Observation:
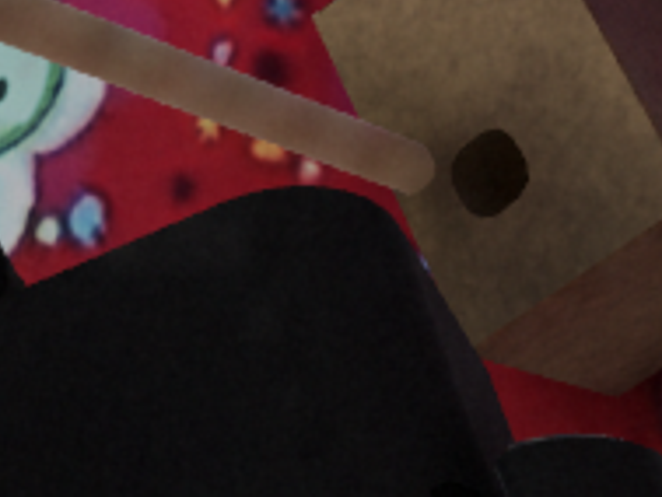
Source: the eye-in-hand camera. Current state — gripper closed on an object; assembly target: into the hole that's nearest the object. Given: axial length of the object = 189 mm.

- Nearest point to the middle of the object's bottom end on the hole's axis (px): [477, 169]
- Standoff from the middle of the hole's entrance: 2.1 mm
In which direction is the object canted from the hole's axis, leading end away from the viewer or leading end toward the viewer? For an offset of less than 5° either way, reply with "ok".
ok
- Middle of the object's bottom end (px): [416, 169]
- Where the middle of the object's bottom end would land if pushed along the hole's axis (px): [428, 174]
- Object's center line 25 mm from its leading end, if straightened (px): [266, 115]
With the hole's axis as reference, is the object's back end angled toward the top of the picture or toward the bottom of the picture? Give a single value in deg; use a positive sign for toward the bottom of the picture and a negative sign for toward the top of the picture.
-0.6
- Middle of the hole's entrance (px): [489, 173]
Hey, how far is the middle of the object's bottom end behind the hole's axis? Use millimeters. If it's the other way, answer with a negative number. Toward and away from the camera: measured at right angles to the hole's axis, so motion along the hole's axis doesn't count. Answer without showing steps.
+6.7
